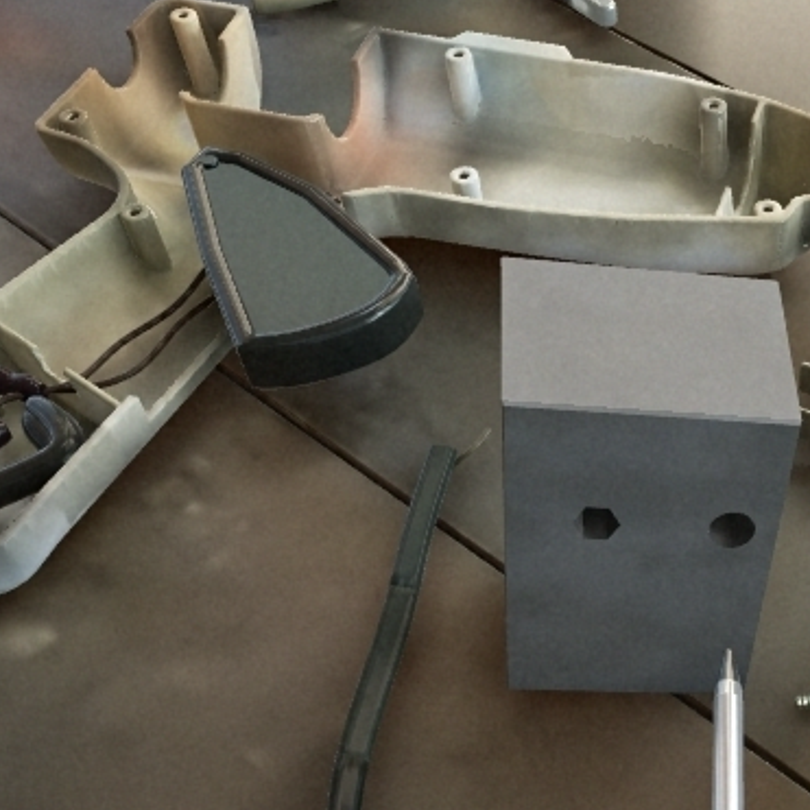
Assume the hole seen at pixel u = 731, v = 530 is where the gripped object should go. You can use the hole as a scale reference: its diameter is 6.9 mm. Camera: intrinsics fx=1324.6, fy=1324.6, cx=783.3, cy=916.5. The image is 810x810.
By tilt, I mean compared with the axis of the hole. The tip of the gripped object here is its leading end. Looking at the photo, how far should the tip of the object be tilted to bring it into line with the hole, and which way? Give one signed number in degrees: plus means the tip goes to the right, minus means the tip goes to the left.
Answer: -5°
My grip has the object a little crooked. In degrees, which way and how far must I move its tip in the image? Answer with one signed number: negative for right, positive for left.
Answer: 5°
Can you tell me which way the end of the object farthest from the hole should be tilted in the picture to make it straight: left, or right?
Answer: Right
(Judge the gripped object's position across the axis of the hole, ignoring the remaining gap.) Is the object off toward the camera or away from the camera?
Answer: away from the camera
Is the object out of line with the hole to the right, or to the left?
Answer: left
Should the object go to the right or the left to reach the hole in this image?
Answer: The right
